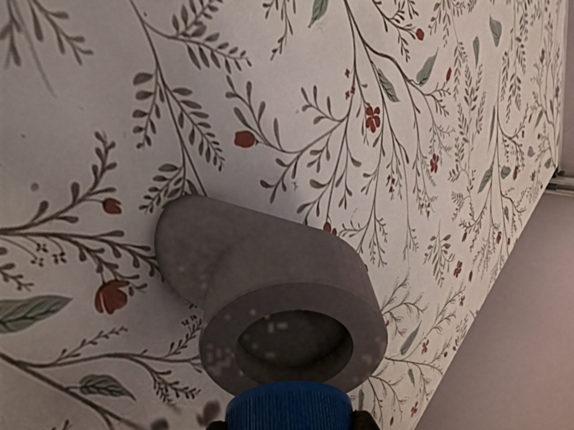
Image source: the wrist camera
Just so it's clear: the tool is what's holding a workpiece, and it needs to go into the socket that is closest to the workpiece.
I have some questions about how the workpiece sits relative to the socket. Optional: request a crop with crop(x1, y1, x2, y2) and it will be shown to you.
crop(190, 180, 440, 430)
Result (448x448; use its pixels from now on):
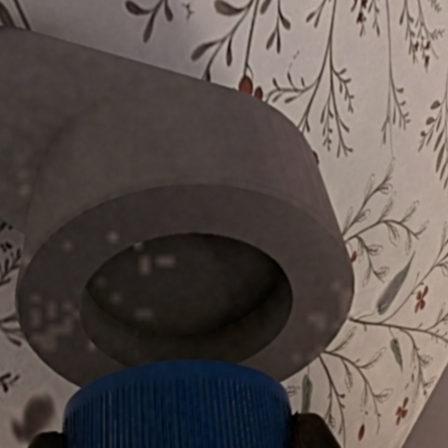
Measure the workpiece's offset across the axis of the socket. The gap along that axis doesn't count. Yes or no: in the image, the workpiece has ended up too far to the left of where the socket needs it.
Yes
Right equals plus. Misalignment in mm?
-2.4 mm
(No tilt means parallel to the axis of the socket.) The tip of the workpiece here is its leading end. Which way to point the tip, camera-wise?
Away from the camera.
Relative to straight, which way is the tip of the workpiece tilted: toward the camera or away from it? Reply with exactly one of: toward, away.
toward
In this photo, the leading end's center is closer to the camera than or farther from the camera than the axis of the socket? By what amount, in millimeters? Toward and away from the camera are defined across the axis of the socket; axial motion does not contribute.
2.0 mm farther
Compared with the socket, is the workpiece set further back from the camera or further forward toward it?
Further back
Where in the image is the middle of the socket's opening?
(186, 309)
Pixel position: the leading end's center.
(176, 412)
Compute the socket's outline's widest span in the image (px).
214
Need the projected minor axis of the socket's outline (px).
141
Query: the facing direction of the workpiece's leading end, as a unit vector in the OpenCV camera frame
[-0.06, -0.66, 0.75]
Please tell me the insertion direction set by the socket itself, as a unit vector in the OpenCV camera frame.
[-0.05, -0.53, 0.85]
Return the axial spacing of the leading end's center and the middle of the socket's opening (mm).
14.8
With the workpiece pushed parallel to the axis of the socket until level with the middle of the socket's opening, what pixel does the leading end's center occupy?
(171, 319)
